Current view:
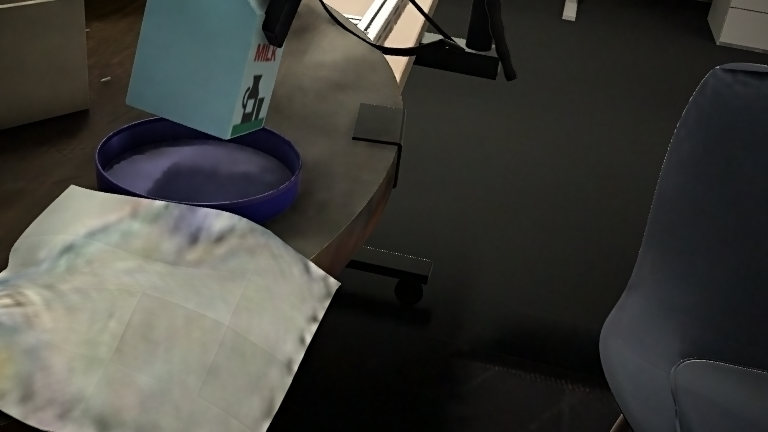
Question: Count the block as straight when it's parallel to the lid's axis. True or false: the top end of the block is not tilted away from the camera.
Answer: False
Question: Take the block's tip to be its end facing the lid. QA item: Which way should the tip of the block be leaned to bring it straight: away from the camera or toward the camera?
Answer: The tip should be leaned 12° away from the camera.
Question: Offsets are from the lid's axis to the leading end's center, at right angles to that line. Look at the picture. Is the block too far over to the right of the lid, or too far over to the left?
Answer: left
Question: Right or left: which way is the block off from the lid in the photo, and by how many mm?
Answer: Left, 1.8 mm
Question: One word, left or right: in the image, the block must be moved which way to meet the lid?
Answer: right
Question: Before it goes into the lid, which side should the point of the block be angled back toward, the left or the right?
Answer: It should be angled back toward the right.
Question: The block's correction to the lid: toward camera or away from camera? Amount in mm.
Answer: Toward camera, 4.1 mm.
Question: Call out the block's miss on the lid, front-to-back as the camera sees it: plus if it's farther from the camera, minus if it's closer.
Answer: +4.1 mm
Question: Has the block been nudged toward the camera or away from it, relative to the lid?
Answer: Away from it
